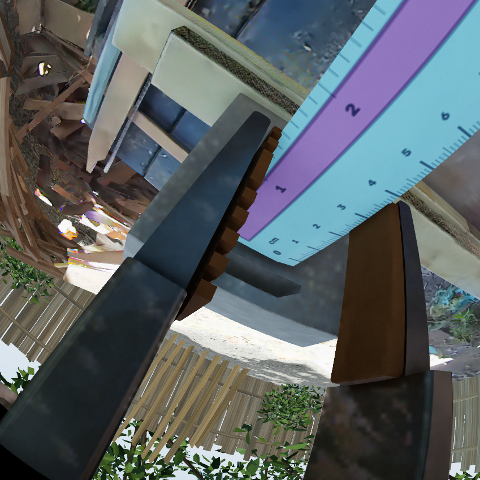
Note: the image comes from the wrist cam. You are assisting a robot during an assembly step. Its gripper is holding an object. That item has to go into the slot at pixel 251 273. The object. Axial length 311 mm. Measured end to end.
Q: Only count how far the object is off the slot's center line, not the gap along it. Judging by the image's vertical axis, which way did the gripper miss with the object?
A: Up

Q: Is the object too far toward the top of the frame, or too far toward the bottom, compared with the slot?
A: Too far toward the top

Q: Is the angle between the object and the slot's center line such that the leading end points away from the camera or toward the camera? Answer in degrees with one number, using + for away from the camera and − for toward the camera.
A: 4.3

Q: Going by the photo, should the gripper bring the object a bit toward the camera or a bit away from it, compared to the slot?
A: A bit toward the camera, 4.8 mm.

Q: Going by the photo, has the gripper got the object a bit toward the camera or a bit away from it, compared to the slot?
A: A bit away from the camera, 4.8 mm.

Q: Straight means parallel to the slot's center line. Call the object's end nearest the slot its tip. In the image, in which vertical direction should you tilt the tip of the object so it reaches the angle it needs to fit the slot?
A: Down
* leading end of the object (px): [253, 246]
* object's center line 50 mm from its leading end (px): [364, 148]
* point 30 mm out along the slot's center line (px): [308, 229]
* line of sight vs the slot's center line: 32.9°
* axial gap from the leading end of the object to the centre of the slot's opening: 3.4 mm
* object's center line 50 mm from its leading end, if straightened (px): [364, 136]
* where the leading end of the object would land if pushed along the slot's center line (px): [249, 251]
